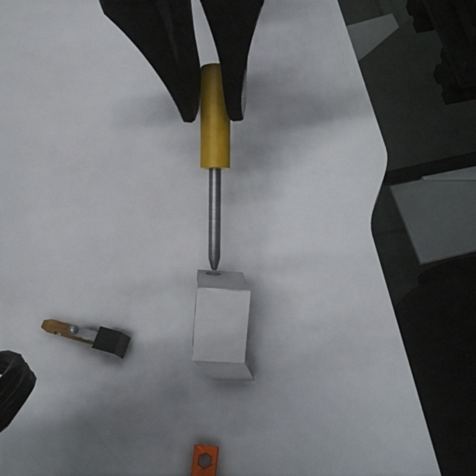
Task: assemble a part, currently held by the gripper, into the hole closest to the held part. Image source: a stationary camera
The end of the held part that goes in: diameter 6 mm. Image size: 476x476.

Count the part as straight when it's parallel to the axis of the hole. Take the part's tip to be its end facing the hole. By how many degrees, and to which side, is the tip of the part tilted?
4° to the right
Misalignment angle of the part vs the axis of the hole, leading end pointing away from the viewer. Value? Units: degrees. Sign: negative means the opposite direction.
-6
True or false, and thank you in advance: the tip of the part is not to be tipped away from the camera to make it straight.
False
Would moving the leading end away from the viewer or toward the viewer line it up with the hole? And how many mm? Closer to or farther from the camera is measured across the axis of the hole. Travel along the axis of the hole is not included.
Can't tell exactly from this view: probably between 6.0 mm toward and 4.0 mm away. I'd look again from closer, or from another side.
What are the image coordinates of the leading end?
(214, 269)
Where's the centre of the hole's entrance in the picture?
(213, 273)
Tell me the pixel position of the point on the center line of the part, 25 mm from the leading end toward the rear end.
(214, 220)
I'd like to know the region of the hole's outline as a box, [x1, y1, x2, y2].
[205, 272, 220, 275]
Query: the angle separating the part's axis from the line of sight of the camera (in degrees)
84
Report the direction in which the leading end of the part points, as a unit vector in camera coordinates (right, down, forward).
[-0.01, 1.00, 0.04]
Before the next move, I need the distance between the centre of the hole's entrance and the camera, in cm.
24.9 cm
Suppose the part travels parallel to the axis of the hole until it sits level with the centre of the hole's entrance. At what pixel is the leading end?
(213, 273)
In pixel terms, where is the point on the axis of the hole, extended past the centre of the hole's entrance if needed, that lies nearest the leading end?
(213, 270)
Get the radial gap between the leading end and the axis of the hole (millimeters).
1.6
